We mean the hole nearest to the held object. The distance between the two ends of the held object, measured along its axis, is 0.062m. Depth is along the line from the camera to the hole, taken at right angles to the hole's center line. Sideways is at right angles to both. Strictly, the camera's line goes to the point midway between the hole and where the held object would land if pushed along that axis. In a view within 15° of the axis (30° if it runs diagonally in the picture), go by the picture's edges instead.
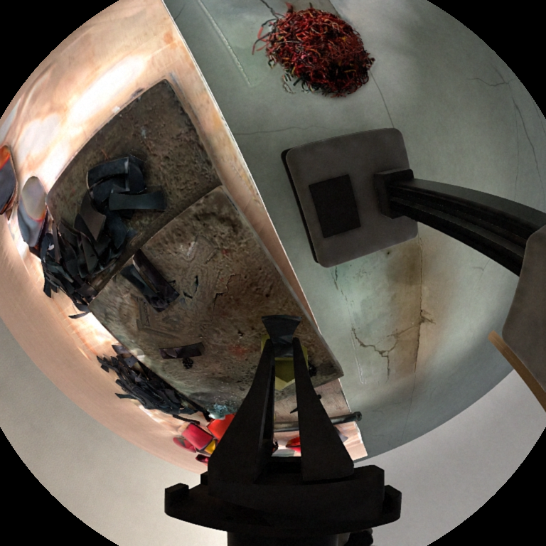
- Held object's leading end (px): (288, 356)
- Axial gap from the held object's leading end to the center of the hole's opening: 6 mm
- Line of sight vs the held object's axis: 18 degrees
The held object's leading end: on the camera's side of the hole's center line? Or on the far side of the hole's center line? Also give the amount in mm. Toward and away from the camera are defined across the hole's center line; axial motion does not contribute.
0 mm
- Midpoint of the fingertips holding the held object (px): (283, 341)
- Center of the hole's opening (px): (286, 358)
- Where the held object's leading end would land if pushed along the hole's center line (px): (286, 358)
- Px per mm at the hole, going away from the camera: 1.3
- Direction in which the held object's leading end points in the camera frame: [0.11, 0.64, 0.76]
